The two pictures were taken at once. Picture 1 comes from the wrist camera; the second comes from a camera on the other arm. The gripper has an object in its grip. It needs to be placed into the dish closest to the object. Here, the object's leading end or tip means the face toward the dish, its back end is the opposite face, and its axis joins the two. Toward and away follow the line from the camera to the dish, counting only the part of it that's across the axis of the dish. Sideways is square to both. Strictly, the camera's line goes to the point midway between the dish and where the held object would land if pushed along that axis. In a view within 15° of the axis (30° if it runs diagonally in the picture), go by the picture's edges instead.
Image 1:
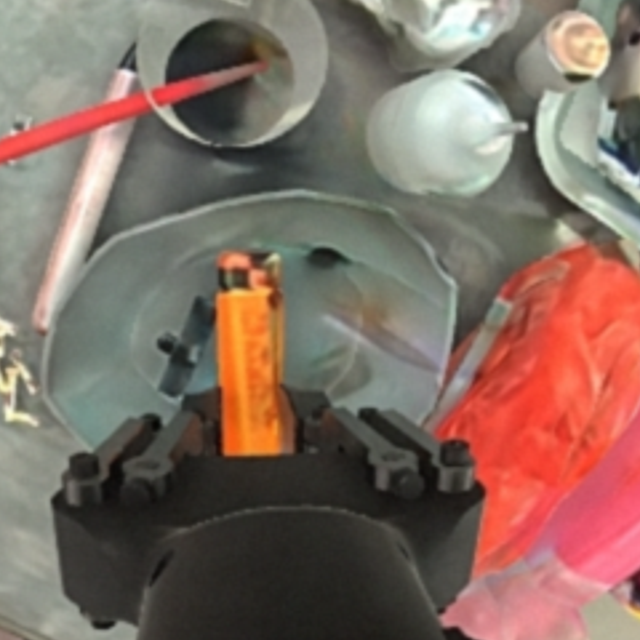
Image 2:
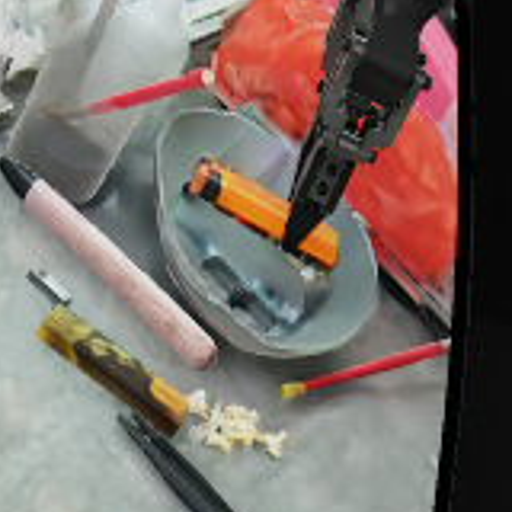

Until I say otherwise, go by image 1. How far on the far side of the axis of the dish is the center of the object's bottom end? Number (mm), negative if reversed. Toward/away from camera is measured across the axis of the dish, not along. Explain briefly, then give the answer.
Image 1: leading end at (249, 355), dish at (250, 358)
Image 2: leading end at (261, 221), dish at (263, 223)
Let g be the gap along the axis, d the offset away from image 1's camera, and s the offset to the right in image 1
s ≈ -0.2 mm
In image 1 it looks -1.2 mm out along the axis: 0.32 g + 0.95 d = -1.2
In image 2 it looks -0.1 mm out along the axis: 0.88 g + 0.16 d + 0.45 s = -0.1
Solving: g = 0.2 mm, d = -1.3 mm
=> -1.3

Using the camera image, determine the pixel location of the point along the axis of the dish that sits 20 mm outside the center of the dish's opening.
(253, 376)

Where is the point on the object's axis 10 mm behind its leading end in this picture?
(250, 364)

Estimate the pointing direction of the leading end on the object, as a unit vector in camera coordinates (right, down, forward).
[0.03, -0.15, 0.99]

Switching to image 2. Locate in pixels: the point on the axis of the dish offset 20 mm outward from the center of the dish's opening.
(283, 189)

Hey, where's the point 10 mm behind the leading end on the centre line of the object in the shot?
(271, 205)

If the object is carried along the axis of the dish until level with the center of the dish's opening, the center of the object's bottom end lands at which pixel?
(261, 222)

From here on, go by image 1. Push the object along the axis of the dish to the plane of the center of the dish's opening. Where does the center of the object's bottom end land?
(249, 355)

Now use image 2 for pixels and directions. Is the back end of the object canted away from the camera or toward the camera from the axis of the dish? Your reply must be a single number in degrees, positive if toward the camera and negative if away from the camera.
0
